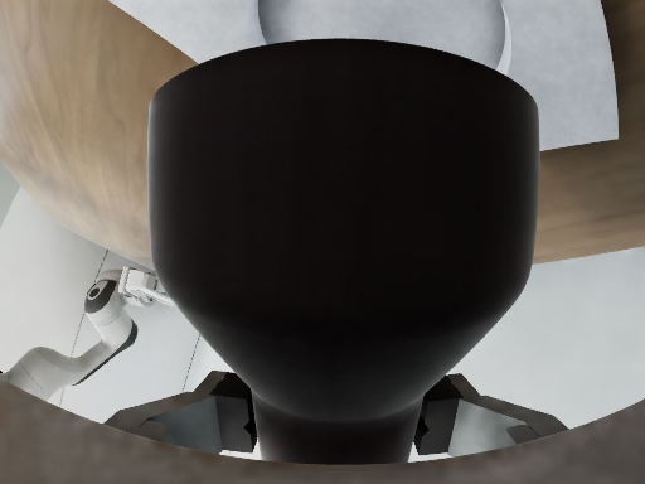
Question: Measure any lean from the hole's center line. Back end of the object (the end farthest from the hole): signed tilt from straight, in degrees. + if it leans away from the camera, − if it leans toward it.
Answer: 31°
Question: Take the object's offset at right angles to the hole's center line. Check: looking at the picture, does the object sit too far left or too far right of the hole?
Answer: Too far left
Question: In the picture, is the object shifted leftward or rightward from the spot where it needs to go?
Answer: It's shifted leftward.
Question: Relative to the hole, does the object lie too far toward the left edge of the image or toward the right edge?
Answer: It lies too far toward the left edge.
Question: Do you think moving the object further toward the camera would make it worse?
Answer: Yes
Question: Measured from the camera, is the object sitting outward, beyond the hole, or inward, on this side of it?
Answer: Inward
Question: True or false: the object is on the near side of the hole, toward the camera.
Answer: True
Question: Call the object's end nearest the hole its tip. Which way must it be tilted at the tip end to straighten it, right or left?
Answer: right
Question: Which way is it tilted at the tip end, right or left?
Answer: left
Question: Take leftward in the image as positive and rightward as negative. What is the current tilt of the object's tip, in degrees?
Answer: 16°
